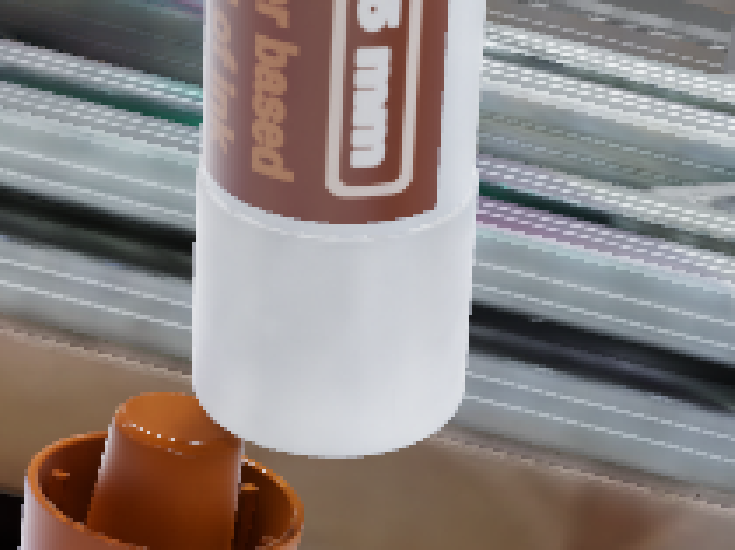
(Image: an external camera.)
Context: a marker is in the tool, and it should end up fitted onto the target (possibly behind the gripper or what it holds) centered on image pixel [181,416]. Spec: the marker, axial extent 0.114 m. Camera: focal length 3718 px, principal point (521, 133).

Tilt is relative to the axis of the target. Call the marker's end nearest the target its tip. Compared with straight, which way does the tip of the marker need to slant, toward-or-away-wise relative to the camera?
Toward the camera

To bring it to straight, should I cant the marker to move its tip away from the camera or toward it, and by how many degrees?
Tip toward the camera, 9.3°

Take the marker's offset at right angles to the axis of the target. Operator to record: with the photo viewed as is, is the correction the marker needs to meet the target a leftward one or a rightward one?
Leftward

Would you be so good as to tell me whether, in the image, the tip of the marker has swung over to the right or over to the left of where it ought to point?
It has swung 7.4° over to the right.
